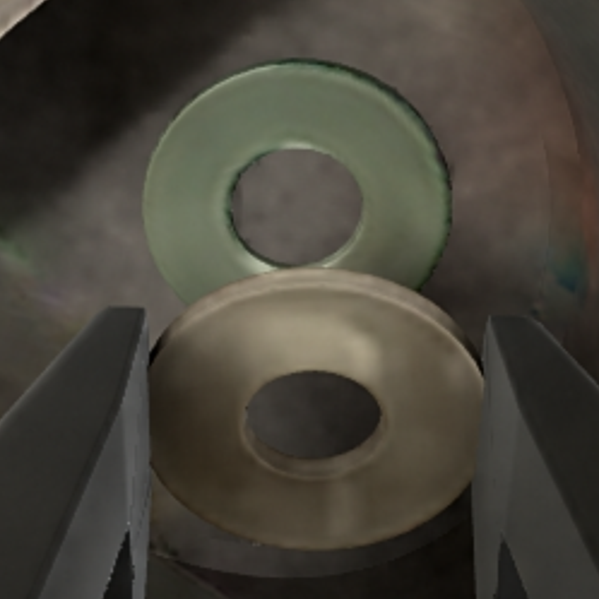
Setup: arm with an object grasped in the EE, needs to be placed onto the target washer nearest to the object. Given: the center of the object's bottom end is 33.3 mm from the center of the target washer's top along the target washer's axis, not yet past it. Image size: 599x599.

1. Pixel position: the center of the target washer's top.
(297, 210)

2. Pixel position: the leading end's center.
(313, 405)

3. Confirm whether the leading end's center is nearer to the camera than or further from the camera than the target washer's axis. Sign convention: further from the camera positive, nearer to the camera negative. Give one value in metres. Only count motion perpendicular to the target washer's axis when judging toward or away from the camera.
0.000

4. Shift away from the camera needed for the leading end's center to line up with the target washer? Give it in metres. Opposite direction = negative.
0.000

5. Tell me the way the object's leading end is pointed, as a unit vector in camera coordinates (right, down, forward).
[0.05, -0.56, 0.83]

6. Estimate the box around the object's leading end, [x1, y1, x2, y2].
[139, 265, 490, 531]

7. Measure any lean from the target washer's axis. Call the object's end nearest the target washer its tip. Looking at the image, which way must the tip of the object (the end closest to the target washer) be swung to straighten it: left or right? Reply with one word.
left

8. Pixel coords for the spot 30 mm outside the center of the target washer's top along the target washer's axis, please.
(305, 380)

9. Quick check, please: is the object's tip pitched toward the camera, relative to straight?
Yes

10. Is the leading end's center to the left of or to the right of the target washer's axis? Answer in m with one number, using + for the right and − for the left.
0.000

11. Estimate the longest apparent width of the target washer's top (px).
312 px

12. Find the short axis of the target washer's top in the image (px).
286 px
